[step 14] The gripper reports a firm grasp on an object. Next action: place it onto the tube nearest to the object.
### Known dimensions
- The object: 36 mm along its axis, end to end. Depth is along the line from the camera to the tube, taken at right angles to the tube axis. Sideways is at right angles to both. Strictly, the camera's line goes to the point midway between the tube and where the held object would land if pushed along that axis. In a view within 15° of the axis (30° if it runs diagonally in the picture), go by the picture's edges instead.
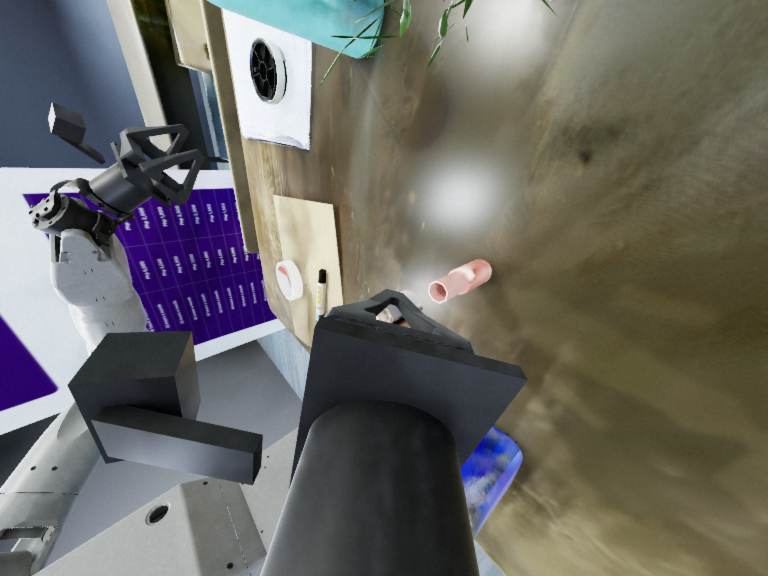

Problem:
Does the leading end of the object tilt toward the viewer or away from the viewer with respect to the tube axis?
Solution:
Away

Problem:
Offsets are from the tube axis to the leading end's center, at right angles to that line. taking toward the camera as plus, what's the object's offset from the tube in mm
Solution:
-1.9 mm
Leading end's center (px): (408, 306)
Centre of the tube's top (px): (437, 292)
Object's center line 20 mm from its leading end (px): (392, 314)
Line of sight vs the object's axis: 40°
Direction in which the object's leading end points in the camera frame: [0.65, -0.22, 0.73]
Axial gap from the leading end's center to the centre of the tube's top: 35.8 mm
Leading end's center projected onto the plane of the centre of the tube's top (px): (436, 292)
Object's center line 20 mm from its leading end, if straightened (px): (390, 315)
